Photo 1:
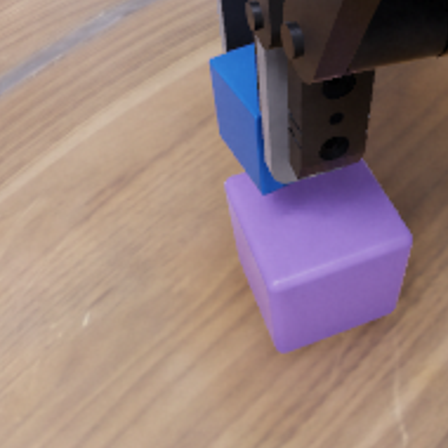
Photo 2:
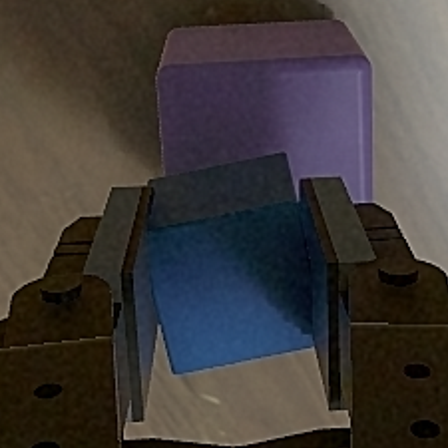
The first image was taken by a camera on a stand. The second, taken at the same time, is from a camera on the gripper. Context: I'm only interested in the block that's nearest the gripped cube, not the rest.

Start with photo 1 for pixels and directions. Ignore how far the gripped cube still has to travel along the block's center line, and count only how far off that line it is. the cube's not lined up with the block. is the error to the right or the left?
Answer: to the left
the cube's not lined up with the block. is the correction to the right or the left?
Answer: to the right
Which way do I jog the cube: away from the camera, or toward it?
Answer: toward
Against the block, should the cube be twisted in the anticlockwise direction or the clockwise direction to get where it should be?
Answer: clockwise
